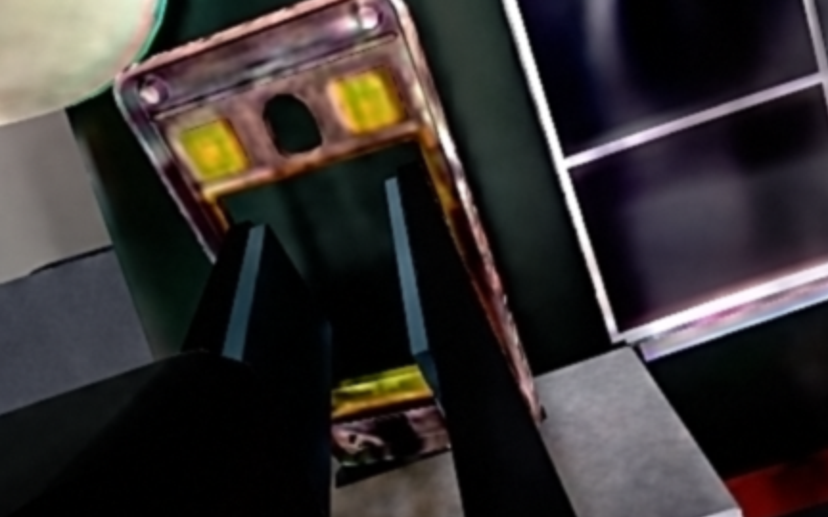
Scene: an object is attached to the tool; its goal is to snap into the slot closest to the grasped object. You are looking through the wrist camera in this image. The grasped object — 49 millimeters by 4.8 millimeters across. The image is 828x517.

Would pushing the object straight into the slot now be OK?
No. Twist the object 9° counterclockwise, as seen from its back end. Then slide it straight in.
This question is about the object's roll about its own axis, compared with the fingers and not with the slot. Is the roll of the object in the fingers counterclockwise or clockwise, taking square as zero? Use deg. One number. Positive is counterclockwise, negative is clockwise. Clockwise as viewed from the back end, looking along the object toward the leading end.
-9
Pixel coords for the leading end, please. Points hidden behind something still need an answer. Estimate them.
(438, 442)
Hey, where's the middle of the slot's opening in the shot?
(438, 443)
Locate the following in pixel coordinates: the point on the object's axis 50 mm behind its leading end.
(355, 263)
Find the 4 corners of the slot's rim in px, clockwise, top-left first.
(336, 467), (540, 399), (547, 418), (334, 489)
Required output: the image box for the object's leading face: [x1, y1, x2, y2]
[345, 417, 540, 468]
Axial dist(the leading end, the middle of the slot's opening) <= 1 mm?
yes
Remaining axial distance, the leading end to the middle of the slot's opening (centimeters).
0.05 cm
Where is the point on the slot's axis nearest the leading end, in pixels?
(437, 442)
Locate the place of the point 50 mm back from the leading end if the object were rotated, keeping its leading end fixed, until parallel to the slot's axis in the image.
(352, 263)
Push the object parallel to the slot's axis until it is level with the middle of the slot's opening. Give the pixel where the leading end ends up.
(439, 443)
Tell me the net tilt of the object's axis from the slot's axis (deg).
1°
